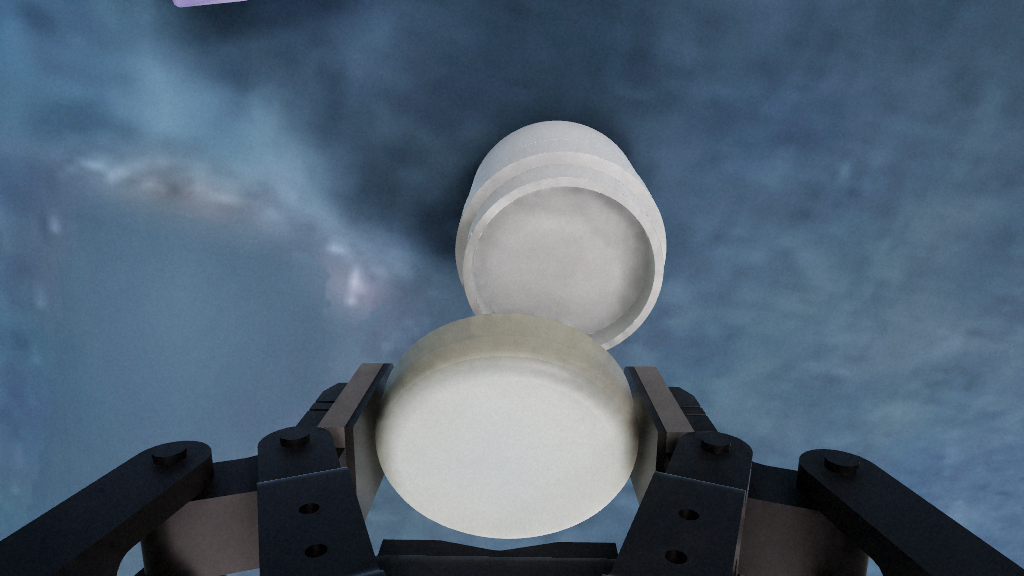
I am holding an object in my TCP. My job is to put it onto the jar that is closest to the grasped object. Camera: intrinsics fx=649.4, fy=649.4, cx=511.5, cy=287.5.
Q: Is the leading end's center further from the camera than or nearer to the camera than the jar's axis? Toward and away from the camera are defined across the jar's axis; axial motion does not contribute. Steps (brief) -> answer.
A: Leading end at [507, 414], jar at [562, 275]
Gap along the axis ≈ 12.1 mm
Pushed straight on, it lands at [509, 383]
Its miss has a component of 107.2 px further from the camera
Scale that way ≈ 3.8 px/mm
Offset = 107.2 / 3.8 = 28.2 mm
Answer: Further
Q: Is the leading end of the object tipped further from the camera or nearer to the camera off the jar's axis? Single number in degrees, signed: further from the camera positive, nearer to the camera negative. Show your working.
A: If it were straight, the object would be seen about 37° from end-on
It's seen about 43° from end-on
Its back end leans 43 - 37 = 6° further from the camera, so its leading end points nearer to the camera
Answer: -6
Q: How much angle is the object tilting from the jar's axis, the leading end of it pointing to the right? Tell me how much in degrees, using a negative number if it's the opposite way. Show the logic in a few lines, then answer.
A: Leading end at [507, 414]
10 mm back along its center line: [506, 447]
If it were straight, that would be at [506, 444]
The difference has a component of 0.1 px to the right
At about 4.79 px/mm, that's 0.1 / 4.79 = 0.0 mm
Its back end leans asin(0.0 / 10) = 0° that way
Answer: 0
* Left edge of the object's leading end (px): [384, 416]
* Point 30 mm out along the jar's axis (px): [571, 345]
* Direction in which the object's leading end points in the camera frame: [0.01, -0.53, 0.85]
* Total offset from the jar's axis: 30.9 mm
